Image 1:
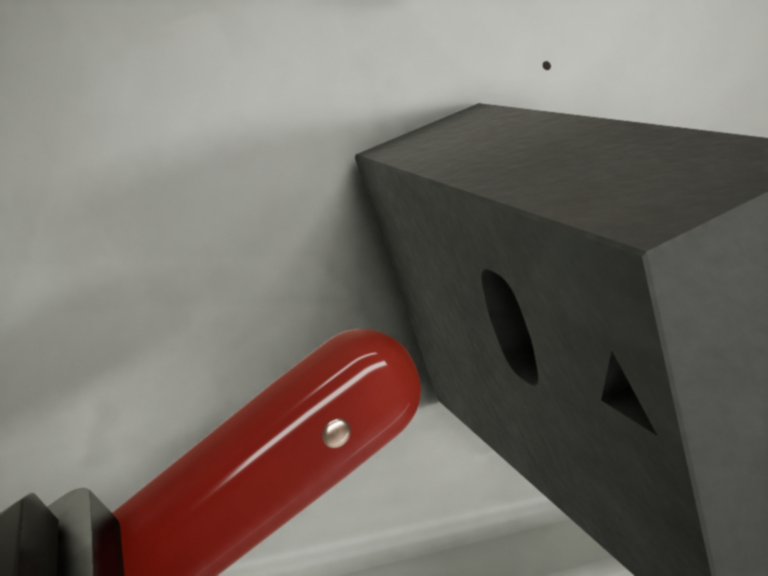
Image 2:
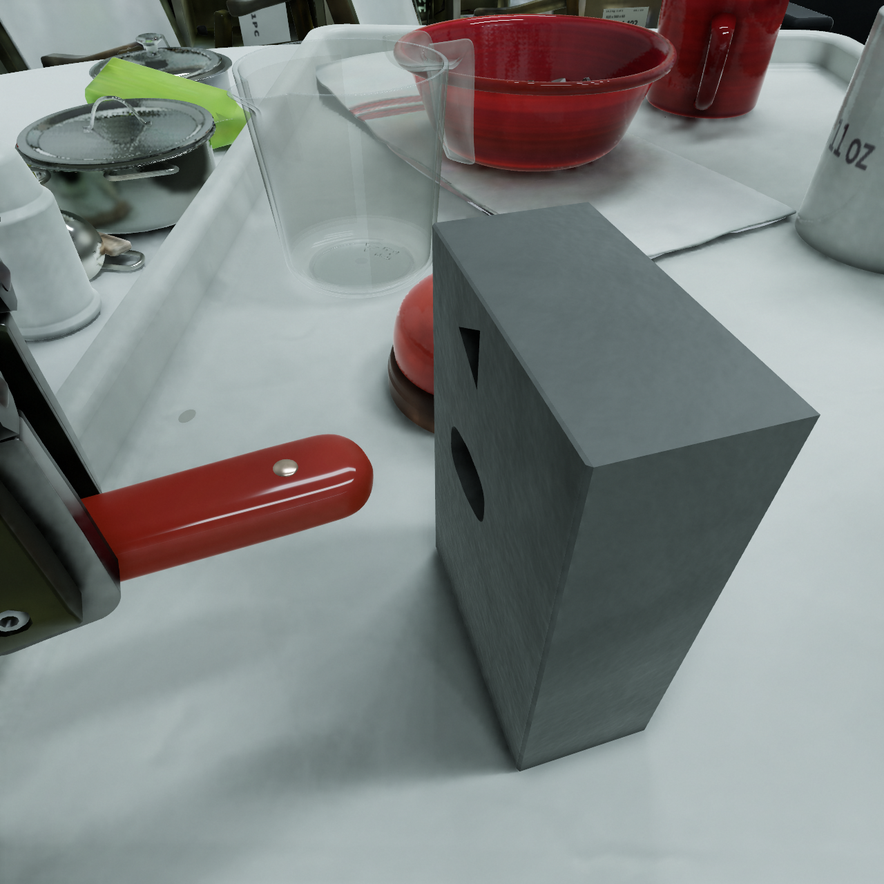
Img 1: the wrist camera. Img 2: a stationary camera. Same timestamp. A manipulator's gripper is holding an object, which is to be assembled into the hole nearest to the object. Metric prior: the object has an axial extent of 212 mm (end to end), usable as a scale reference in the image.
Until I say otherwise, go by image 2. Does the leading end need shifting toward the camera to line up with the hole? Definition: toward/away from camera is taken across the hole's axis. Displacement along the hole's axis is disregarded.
Yes
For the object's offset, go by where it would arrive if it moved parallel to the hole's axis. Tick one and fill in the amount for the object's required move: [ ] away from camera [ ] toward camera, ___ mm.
Toward camera, 1.7 mm
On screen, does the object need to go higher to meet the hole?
No
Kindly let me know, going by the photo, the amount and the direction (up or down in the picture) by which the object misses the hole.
Up, 5.8 mm
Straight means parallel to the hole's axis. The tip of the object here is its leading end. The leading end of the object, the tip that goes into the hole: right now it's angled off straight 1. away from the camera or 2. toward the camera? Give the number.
1
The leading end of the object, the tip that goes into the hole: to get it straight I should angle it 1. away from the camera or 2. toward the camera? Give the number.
2
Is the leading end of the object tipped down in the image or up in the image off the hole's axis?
Up
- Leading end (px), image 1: [407, 353]
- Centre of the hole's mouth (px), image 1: [509, 327]
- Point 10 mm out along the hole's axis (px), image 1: [458, 353]
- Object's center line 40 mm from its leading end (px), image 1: [195, 519]
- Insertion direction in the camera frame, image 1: [0.88, -0.41, 0.24]
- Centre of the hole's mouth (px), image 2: [466, 473]
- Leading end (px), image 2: [369, 464]
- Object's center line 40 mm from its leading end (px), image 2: [158, 522]
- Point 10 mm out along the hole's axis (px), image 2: [419, 483]
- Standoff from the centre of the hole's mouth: 18.9 mm
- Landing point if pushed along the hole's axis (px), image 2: [458, 445]
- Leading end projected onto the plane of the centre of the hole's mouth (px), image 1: [509, 303]
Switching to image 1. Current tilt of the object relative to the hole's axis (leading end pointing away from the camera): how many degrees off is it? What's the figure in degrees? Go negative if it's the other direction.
1
